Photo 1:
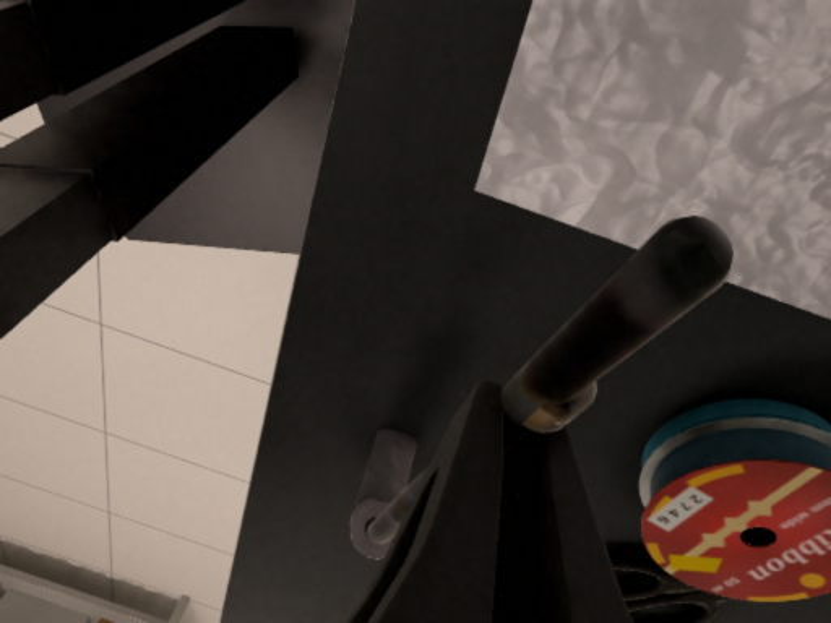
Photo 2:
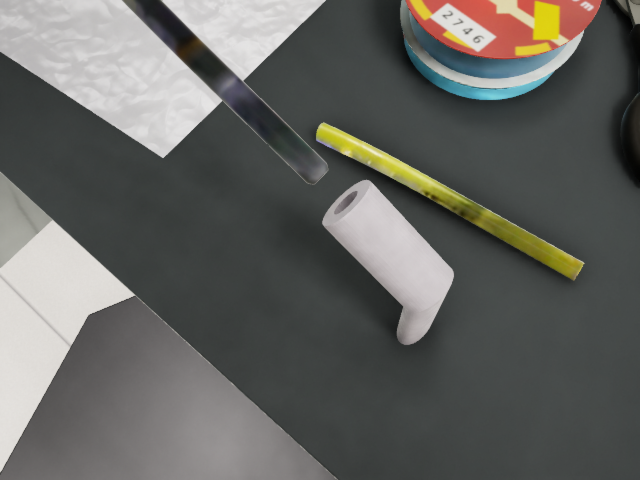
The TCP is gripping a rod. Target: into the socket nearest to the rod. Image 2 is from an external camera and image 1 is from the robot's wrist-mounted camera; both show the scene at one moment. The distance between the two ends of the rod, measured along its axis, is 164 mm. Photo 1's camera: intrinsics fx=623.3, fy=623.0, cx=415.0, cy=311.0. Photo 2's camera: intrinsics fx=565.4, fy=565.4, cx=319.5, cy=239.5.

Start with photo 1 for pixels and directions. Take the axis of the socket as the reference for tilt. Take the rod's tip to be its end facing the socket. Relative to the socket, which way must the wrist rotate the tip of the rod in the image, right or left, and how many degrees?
Right, 8 degrees

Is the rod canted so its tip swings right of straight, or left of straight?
Left

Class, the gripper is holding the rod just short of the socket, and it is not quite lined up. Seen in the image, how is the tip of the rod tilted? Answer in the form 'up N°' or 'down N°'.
down 13°

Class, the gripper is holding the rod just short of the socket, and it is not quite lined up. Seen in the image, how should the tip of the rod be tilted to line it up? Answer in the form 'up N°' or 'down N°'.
up 13°

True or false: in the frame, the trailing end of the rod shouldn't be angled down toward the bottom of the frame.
False
